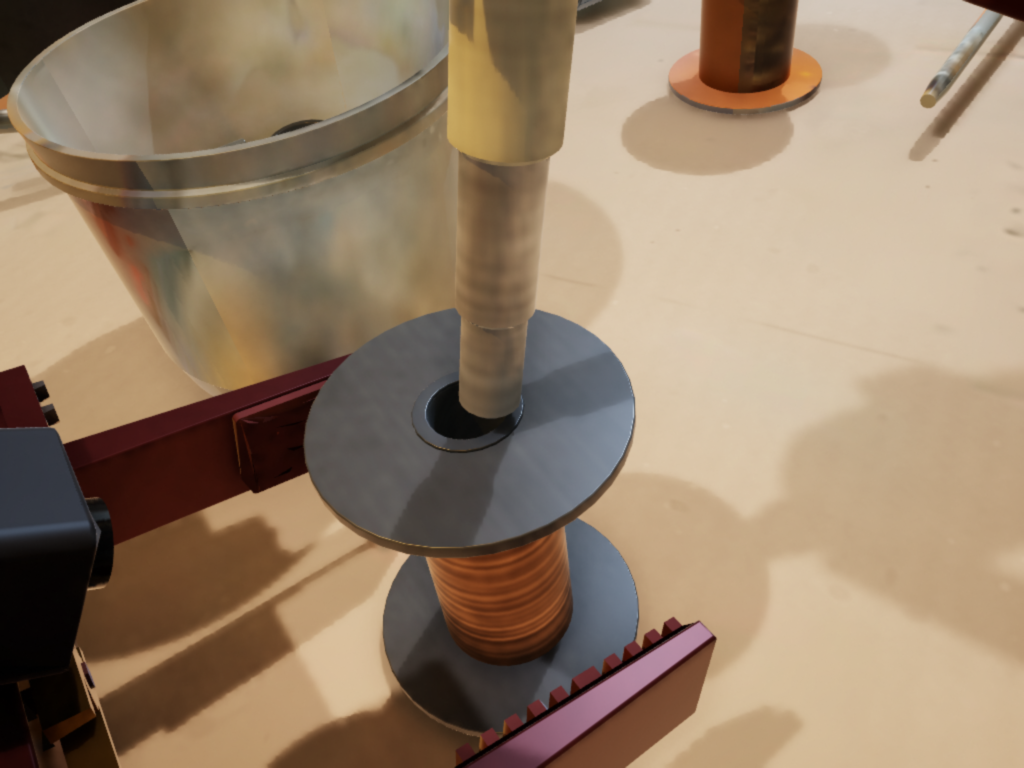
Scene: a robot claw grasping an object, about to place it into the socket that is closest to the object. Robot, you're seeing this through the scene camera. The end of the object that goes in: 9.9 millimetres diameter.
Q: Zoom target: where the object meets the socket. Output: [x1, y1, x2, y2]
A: [340, 190, 650, 500]
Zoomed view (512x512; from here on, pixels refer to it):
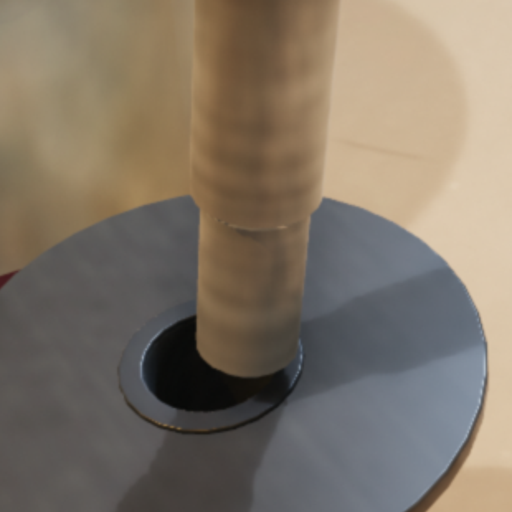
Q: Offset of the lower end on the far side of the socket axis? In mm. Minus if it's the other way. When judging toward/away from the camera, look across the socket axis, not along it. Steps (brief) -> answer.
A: Lower end at (246, 350), socket at (210, 360)
Gap along the axis ≈ 3.1 mm
Pushed straight in, it lands at (250, 372)
Its miss has a component of 20.0 px to the near side
Scale that way ≈ 7.14 px/mm
Offset = 20.0 / 7.14 = 2.8 mm
Answer: -2.8
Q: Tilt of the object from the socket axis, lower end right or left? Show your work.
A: Lower end at (246, 350)
30 mm back along its center line: (262, 81)
If it were straight, that would be at (200, 99)
The difference has a component of 65.7 px right
At about 11.91 px/mm, that's 65.7 / 11.91 = 5.5 mm
Its top leans asin(5.5 / 30) = 11° that way, so its lower end points left
Answer: left
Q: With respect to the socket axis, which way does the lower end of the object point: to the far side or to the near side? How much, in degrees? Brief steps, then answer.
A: If it were straight, the object would be seen about 45° from end-on
It's seen about 49° from end-on
Its top leans 49 - 45 = 4° to the far side, so its lower end points to the near side
Answer: 4 deg to the near side
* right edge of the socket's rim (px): (277, 346)
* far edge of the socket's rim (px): (201, 313)
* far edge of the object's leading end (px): (239, 318)
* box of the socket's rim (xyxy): [142, 312, 277, 411]
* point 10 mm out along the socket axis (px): (194, 287)
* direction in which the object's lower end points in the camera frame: [-0.06, 0.77, 0.63]
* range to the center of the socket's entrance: 14.5 cm
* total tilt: 11 deg
